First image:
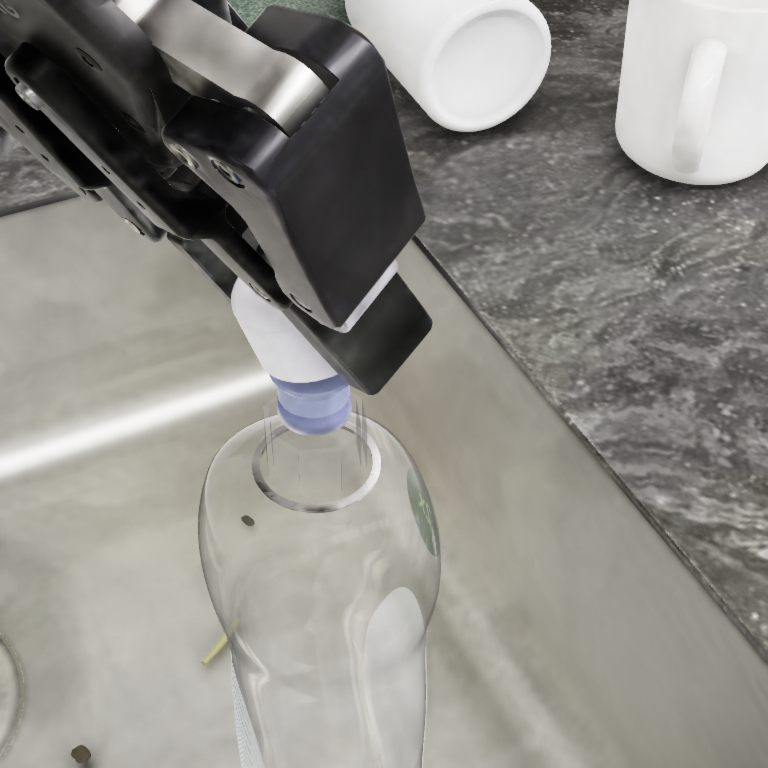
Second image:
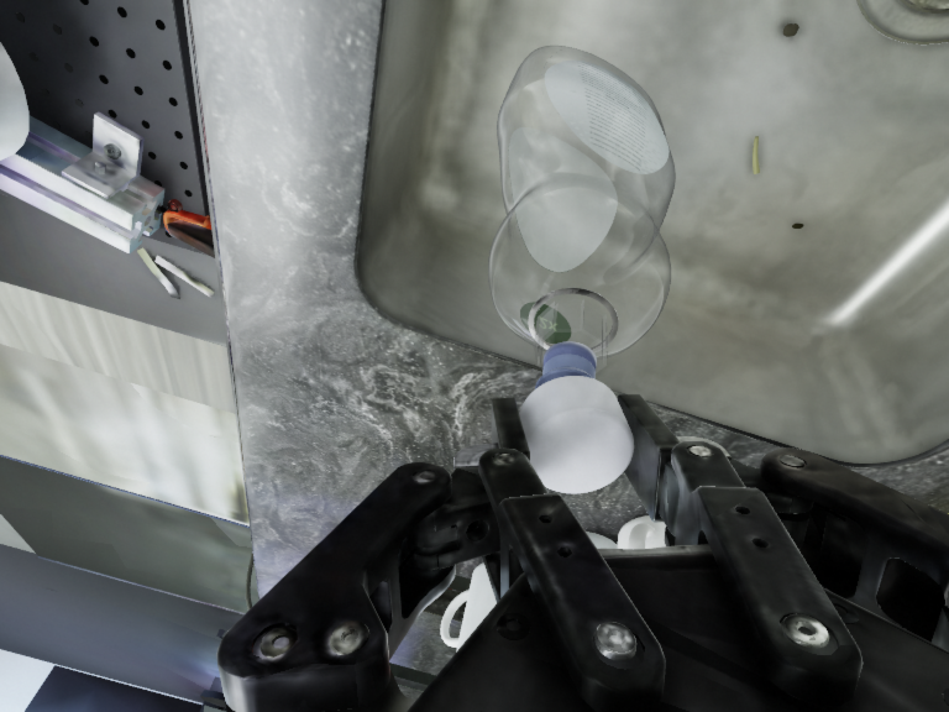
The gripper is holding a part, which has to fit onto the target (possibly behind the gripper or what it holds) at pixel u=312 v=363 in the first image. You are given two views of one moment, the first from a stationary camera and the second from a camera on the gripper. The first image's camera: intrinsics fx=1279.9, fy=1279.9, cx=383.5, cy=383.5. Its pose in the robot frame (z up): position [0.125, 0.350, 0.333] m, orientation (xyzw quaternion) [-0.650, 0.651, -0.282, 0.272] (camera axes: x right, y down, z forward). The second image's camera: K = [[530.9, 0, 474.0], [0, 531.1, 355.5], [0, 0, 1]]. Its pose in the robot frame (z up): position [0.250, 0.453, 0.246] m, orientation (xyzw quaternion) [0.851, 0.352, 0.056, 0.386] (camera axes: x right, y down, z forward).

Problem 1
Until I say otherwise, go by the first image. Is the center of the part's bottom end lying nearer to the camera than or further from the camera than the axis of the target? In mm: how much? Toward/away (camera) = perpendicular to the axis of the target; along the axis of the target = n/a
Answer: further, 3.6 mm

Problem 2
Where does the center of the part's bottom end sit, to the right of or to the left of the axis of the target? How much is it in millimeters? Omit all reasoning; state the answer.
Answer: right, 2.6 mm

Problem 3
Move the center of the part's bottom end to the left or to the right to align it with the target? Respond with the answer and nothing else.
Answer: left

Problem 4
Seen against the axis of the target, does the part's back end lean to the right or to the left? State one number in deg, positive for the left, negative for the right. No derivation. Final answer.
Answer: 19.5

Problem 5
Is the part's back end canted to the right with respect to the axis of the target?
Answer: no
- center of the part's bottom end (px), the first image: (323, 331)
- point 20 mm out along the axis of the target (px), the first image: (310, 296)
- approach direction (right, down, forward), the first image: [-0.01, 0.72, 0.69]
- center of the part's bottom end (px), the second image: (568, 418)
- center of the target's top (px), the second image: (567, 393)
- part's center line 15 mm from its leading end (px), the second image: (578, 449)
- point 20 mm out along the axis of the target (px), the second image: (563, 445)
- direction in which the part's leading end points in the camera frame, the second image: [-0.04, -0.50, 0.87]
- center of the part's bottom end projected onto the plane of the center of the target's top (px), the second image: (569, 403)
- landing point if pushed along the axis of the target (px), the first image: (323, 352)

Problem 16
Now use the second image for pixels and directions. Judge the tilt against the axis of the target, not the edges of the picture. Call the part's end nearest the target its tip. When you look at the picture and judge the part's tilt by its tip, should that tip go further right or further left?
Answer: The tip should go further right.

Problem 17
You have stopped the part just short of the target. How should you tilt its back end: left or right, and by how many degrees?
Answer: Left, 13.1°
